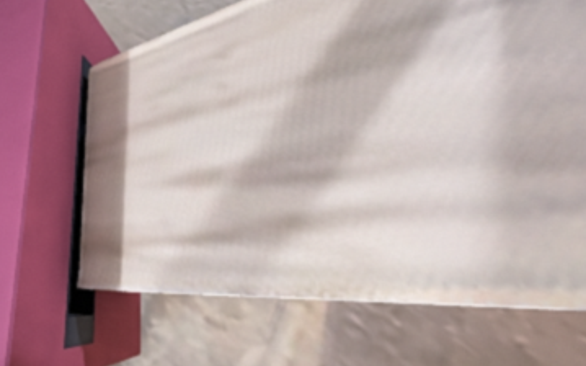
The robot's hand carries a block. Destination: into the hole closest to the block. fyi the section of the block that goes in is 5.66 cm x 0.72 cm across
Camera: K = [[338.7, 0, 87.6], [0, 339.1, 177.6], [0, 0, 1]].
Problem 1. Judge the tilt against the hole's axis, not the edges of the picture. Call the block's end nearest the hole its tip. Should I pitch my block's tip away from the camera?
No.
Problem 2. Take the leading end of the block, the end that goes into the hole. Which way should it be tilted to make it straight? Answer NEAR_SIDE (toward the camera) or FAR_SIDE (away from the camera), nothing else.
NEAR_SIDE
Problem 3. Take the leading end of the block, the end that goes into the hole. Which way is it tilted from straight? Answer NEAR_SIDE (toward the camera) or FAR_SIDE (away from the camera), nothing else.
FAR_SIDE
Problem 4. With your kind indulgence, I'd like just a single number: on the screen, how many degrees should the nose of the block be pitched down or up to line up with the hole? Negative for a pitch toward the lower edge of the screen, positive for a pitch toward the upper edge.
+3°
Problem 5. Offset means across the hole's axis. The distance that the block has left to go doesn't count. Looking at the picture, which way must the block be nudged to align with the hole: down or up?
Down
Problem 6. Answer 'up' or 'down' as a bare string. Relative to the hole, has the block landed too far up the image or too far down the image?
up
